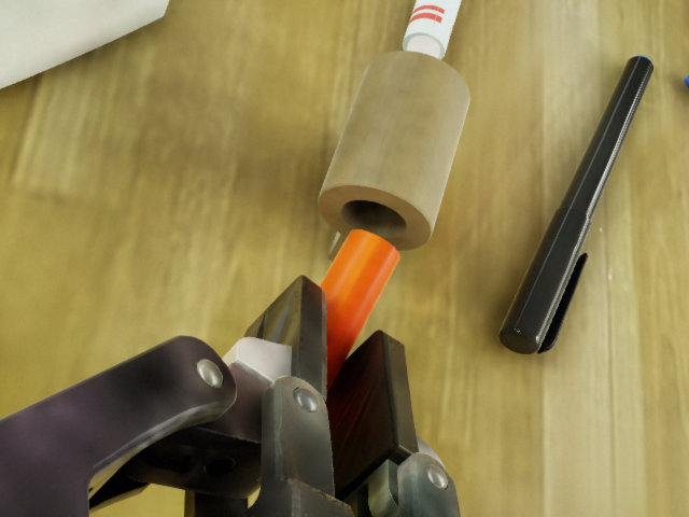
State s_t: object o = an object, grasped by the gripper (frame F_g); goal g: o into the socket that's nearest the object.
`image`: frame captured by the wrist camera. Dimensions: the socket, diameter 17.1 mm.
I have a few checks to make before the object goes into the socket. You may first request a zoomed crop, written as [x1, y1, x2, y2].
[270, 130, 490, 350]
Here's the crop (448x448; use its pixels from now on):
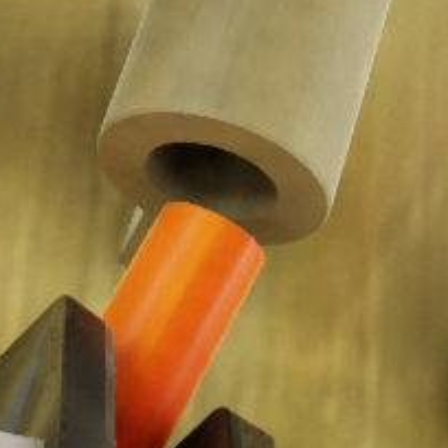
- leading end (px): [214, 233]
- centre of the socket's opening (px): [211, 182]
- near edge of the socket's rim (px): [221, 148]
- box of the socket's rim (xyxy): [144, 142, 278, 220]
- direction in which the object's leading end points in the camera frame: [0.47, -0.83, 0.30]
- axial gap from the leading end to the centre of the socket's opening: 5 mm
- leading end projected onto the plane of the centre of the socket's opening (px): [225, 198]
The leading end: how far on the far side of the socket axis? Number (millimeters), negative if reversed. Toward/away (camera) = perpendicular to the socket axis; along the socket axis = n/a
3
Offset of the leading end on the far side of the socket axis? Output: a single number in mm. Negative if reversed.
3
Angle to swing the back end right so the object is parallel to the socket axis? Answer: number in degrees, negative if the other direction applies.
10
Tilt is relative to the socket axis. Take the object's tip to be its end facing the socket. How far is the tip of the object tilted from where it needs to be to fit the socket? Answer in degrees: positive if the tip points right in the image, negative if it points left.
+10°
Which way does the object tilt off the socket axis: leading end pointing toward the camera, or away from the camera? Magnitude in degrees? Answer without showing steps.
toward, 7°
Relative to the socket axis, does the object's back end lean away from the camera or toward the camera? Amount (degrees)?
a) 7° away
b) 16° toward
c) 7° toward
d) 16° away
a
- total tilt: 13°
